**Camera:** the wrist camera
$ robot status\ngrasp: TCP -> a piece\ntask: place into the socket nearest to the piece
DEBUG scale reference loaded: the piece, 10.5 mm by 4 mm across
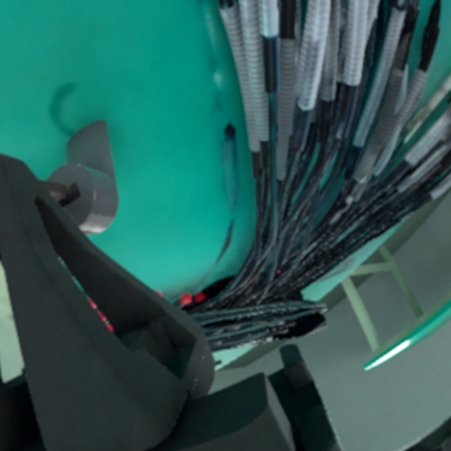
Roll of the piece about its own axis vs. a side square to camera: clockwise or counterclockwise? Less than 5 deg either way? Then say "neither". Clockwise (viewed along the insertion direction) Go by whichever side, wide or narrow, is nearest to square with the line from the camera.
counterclockwise
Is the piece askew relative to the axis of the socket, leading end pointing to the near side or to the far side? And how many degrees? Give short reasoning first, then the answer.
If it were straight, the piece would be seen about 42° from end-on
It's seen about 26° from end-on
Its rear end leans 42 - 26 = 16° to the near side, so its leading end points to the far side
=> 16 deg to the far side
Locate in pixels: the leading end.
(58, 195)
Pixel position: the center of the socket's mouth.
(65, 196)
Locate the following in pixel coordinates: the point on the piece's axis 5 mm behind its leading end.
(52, 194)
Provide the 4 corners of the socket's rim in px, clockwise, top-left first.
(51, 197), (76, 181), (81, 196), (56, 211)
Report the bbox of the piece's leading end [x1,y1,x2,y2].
[45, 184, 72, 206]
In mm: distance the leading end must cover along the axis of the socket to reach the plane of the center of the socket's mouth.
3.8 mm
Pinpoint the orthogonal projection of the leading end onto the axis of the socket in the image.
(59, 195)
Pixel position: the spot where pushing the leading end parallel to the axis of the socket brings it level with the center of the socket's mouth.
(65, 197)
